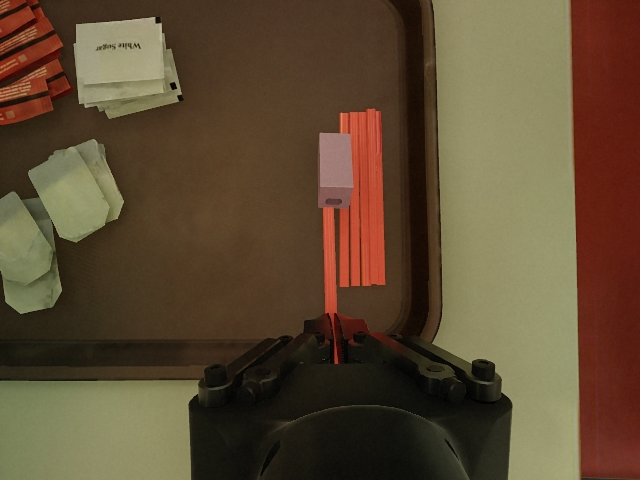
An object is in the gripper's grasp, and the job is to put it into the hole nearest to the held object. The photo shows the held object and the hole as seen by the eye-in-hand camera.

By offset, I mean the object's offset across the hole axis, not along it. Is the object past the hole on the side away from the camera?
No
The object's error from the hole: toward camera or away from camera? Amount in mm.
Toward camera, 8 mm.
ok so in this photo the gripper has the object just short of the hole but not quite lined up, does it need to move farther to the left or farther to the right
farther to the right
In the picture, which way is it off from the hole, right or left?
left
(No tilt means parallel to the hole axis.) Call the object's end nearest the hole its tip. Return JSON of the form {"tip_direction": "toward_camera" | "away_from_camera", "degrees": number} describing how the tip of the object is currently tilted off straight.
{"tip_direction": "toward_camera", "degrees": 14}
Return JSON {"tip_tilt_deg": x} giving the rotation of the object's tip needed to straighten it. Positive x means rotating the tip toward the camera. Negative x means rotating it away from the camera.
{"tip_tilt_deg": -14}
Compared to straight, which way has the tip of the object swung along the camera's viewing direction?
Toward the camera
